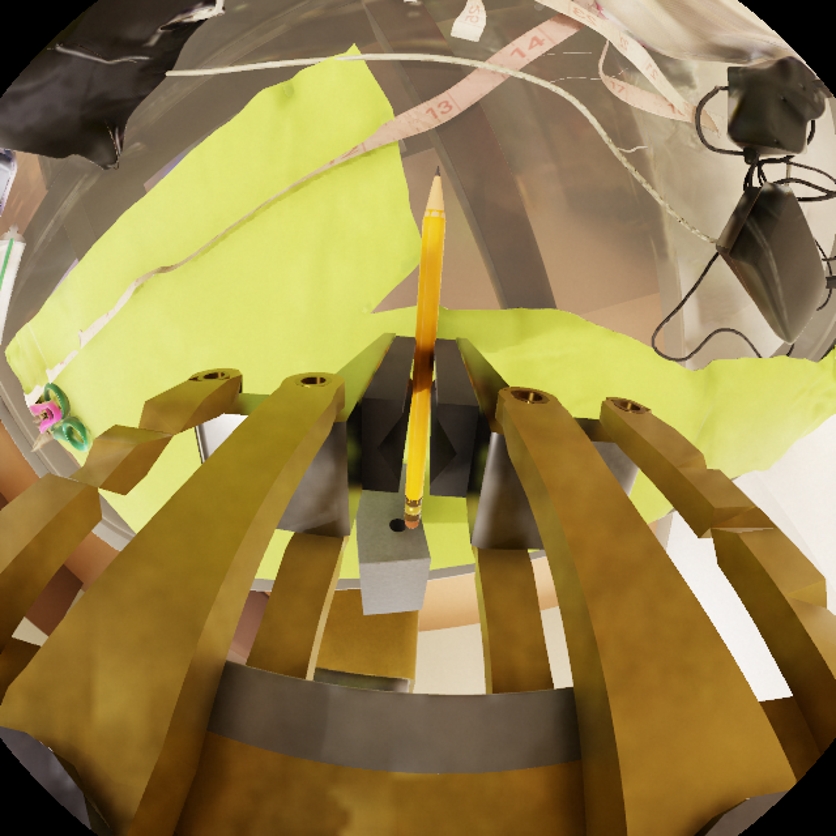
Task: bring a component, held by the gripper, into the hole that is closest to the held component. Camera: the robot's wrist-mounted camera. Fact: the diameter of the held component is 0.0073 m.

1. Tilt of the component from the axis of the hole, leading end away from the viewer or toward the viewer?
Toward
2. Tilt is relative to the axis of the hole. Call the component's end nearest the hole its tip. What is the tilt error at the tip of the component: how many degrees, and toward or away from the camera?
7° toward the camera
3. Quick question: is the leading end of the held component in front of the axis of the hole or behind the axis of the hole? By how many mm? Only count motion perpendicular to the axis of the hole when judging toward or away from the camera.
2 mm in front
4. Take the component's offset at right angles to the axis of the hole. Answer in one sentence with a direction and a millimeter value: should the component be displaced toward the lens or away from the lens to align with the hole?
It should be displaced 2 mm away from the lens.
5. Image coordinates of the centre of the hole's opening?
[398, 525]
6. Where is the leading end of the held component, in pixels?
[411, 525]
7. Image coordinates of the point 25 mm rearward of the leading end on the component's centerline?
[414, 482]
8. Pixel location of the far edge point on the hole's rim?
[398, 518]
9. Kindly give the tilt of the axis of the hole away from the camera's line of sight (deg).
40
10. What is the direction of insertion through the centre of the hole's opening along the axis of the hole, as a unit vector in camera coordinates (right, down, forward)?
[-0.07, 0.84, 0.54]
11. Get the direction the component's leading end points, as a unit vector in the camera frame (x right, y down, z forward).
[-0.06, 0.90, 0.44]
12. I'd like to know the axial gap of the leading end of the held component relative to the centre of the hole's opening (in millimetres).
3
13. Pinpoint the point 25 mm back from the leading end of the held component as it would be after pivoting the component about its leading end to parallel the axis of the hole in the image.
[415, 486]
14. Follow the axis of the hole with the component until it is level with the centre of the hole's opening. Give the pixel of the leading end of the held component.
[411, 529]
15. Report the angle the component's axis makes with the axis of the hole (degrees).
7
